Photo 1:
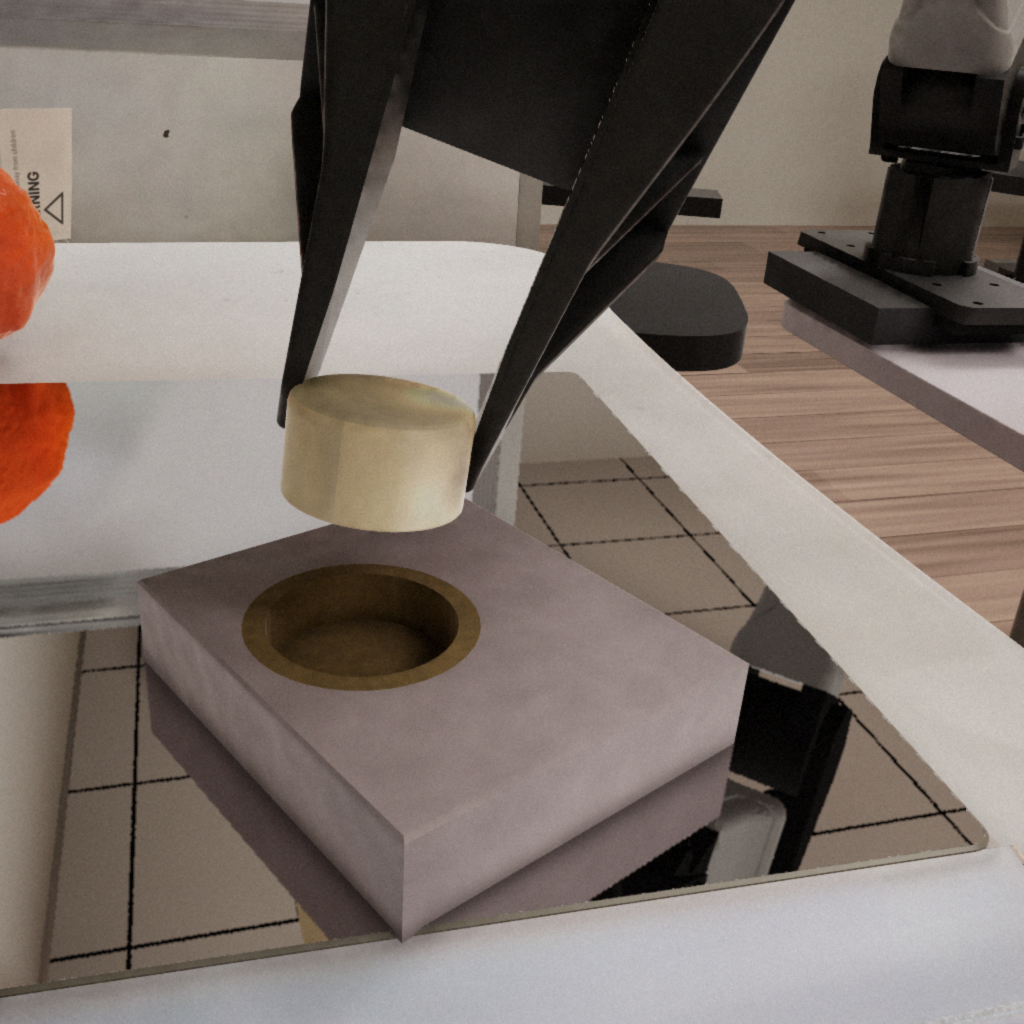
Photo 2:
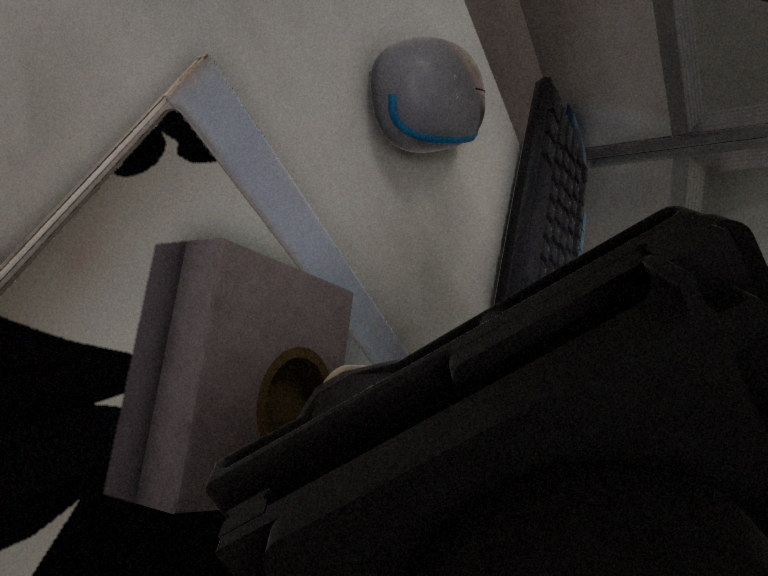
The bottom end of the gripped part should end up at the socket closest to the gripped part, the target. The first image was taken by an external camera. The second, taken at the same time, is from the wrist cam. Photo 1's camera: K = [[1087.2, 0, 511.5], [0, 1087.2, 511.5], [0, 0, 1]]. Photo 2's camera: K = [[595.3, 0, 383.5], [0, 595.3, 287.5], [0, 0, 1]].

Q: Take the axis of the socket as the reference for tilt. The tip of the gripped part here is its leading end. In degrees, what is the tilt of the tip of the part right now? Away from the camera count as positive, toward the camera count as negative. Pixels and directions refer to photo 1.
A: -4°
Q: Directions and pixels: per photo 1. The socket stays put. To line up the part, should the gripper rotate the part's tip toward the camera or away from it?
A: Rotate the tip 4° away from the camera.
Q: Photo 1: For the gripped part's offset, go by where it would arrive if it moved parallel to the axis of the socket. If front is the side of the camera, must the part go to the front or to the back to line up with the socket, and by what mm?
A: To the front, 1.2 mm.
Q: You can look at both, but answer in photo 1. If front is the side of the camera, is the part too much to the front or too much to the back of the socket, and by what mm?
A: Too much to the back, 1.2 mm.
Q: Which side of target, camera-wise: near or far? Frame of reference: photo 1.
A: Far.
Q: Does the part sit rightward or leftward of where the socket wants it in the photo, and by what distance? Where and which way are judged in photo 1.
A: Rightward, 1.5 mm
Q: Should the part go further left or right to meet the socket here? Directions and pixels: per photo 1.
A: left
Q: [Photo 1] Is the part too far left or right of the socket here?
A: right
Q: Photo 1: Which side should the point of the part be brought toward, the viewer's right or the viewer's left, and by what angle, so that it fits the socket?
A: The viewer's right, 6°
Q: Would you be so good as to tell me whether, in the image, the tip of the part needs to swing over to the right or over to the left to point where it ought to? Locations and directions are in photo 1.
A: It needs to swing 6° over to the right.
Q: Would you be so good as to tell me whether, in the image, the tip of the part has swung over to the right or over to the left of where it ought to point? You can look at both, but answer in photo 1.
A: It has swung 6° over to the left.
